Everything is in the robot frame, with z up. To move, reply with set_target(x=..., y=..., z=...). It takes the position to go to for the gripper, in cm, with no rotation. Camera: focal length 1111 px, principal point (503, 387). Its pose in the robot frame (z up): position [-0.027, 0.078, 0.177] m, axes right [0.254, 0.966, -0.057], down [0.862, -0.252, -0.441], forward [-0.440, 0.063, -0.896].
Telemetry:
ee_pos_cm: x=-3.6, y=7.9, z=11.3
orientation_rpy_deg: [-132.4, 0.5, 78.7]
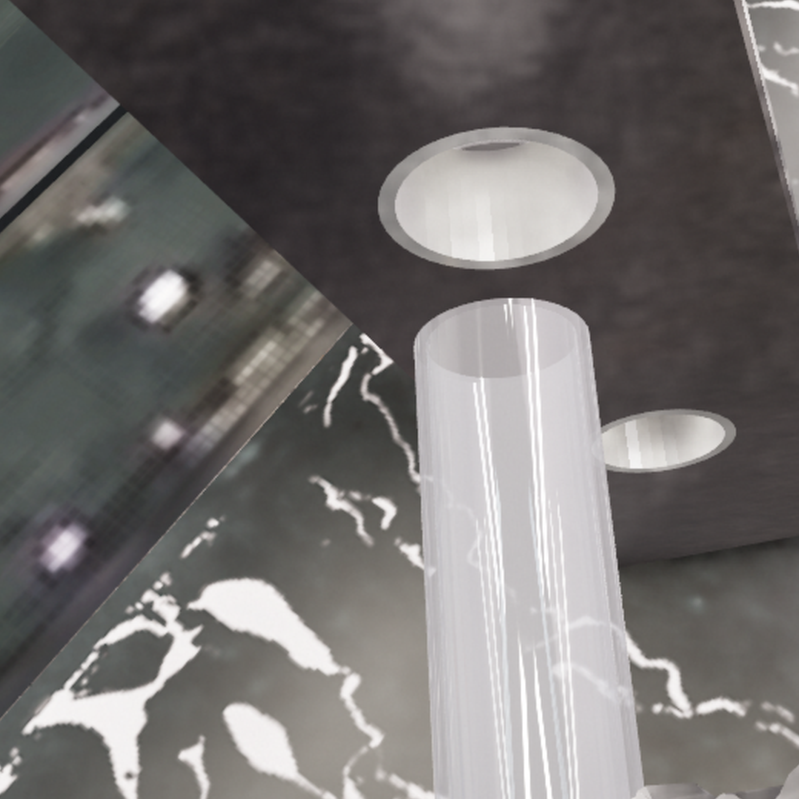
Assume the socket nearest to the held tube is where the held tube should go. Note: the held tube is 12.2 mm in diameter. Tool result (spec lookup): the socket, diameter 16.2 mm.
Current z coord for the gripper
11.3
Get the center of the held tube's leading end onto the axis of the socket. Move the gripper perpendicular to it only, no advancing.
set_target(x=-3.6, y=7.9, z=10.8)
